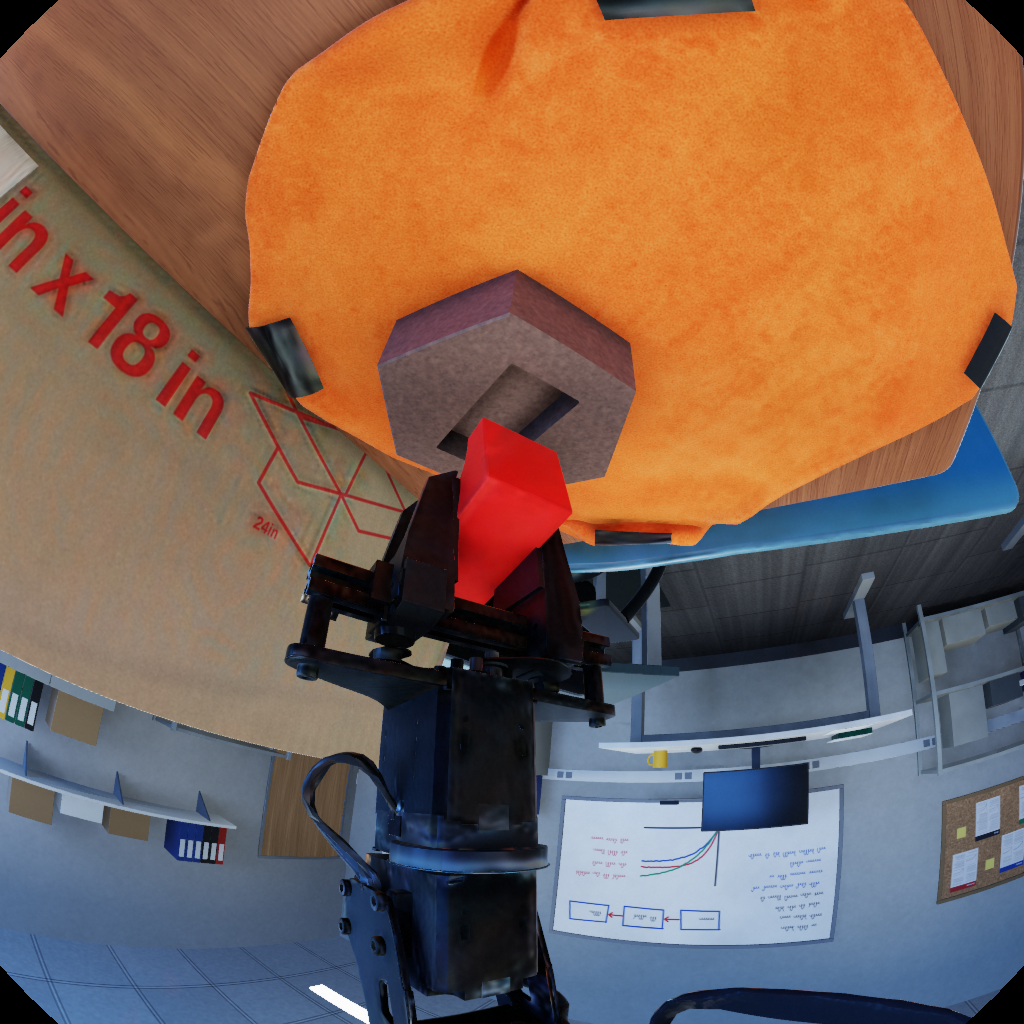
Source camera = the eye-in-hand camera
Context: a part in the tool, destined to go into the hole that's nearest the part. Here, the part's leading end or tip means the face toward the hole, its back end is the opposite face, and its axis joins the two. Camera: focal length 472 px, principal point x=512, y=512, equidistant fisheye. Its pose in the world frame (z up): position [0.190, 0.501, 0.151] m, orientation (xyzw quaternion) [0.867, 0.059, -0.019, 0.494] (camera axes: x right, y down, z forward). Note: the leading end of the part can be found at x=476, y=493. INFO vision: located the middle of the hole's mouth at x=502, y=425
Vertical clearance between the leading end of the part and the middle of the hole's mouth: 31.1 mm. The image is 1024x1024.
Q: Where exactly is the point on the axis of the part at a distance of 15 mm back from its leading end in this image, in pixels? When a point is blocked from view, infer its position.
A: x=478, y=523
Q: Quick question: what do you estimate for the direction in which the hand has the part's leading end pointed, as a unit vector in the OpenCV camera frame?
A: [-0.09, -0.70, 0.71]
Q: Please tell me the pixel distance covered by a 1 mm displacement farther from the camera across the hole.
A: 1.7
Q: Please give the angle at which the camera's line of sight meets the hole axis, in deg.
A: 49
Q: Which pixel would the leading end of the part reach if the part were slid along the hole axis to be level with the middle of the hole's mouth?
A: x=487, y=427
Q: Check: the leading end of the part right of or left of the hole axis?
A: left
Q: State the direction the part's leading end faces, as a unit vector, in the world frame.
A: [-0.16, -0.27, -0.95]
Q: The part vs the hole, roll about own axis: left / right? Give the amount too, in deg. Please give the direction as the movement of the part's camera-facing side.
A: 1° left
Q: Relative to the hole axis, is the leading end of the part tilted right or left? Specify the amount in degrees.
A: 8° left
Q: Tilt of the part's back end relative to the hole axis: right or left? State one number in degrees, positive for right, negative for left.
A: +8
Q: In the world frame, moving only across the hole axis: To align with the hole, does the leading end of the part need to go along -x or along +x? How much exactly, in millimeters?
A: 5.7 mm +x
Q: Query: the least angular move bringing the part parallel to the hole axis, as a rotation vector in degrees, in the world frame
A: [16, -9, 0]
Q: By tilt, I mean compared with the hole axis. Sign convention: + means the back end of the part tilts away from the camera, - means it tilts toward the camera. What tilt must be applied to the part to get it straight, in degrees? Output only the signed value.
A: +16
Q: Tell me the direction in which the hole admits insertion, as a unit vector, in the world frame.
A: [0.00, 0.00, -1.00]
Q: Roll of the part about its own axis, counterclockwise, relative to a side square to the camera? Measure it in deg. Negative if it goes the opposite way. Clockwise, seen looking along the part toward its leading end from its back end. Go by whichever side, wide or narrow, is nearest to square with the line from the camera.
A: -32
